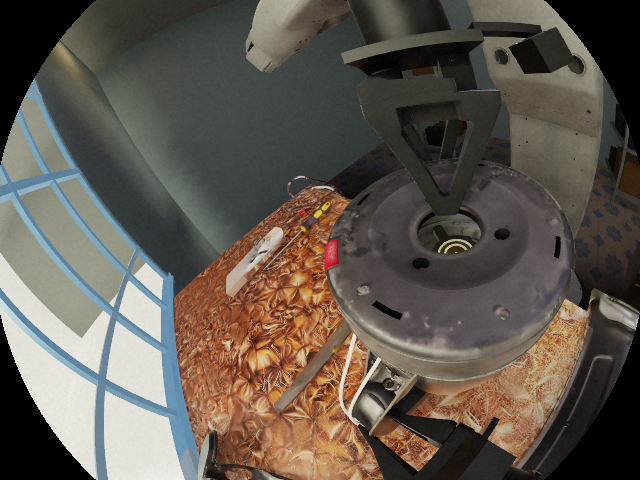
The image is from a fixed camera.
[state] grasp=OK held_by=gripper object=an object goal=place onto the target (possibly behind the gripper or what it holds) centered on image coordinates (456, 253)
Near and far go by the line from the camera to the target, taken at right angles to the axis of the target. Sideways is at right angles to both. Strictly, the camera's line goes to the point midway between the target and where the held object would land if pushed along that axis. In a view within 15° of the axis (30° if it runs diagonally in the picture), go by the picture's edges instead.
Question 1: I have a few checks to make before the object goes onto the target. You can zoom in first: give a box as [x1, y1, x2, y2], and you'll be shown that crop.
[300, 120, 600, 420]
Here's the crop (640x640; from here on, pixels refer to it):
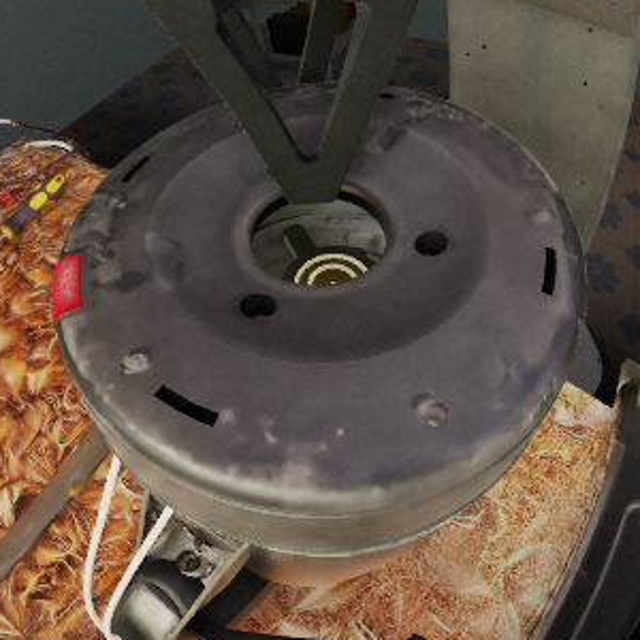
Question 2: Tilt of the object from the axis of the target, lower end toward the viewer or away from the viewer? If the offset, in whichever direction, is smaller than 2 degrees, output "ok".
ok
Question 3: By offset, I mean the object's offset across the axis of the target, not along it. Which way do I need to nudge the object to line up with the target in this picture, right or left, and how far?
Right, 4.1 mm
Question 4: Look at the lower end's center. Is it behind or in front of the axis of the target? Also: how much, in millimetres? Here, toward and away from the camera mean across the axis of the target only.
2.4 mm in front
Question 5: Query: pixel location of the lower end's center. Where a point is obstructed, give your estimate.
[320, 284]
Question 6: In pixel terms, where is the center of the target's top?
[333, 285]
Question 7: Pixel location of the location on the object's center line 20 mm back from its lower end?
[318, 234]
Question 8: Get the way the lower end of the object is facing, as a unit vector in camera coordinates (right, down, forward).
[0.41, 0.70, 0.58]
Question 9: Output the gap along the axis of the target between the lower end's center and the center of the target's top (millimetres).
3.3
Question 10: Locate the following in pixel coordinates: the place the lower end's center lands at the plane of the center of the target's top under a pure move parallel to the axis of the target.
[320, 291]
